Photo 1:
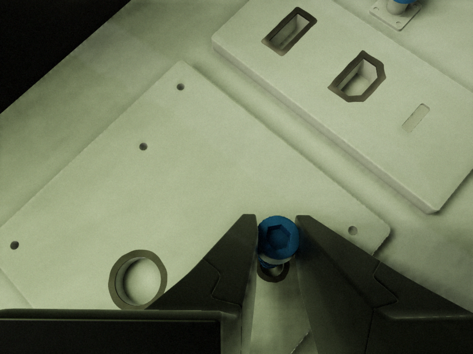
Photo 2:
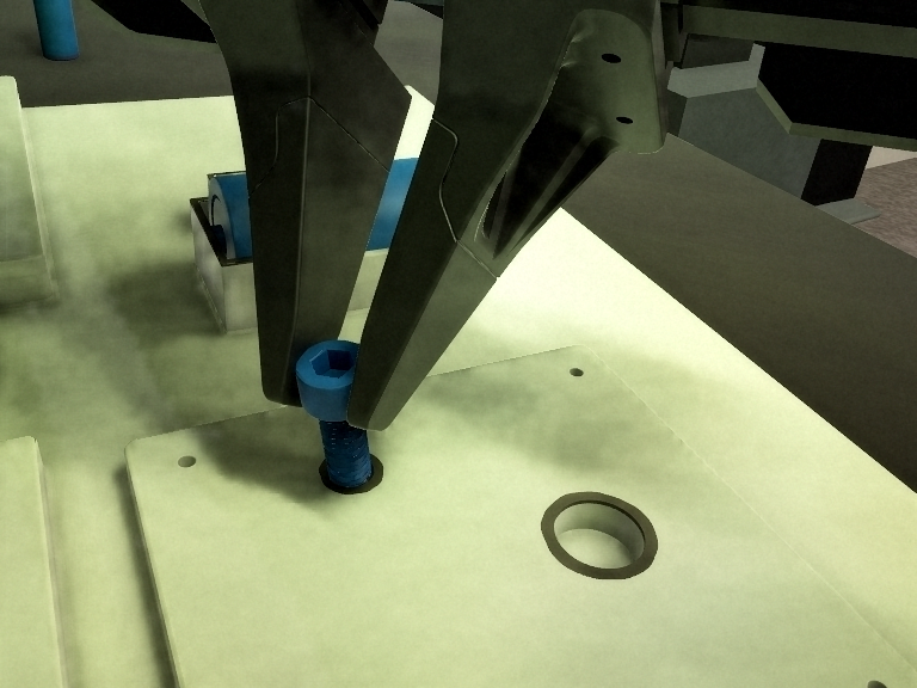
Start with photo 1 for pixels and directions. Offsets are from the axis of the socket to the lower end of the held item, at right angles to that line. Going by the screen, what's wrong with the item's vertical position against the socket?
It's high

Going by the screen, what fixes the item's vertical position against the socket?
Bring it lower

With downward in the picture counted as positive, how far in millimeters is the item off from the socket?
-2.4 mm

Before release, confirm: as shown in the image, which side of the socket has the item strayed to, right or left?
Left

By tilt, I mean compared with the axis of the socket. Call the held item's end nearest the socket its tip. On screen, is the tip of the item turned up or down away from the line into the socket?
down

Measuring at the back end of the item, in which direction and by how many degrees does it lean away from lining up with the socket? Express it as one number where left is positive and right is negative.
-4°

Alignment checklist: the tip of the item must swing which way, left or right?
right

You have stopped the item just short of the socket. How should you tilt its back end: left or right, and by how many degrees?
Left, 4°
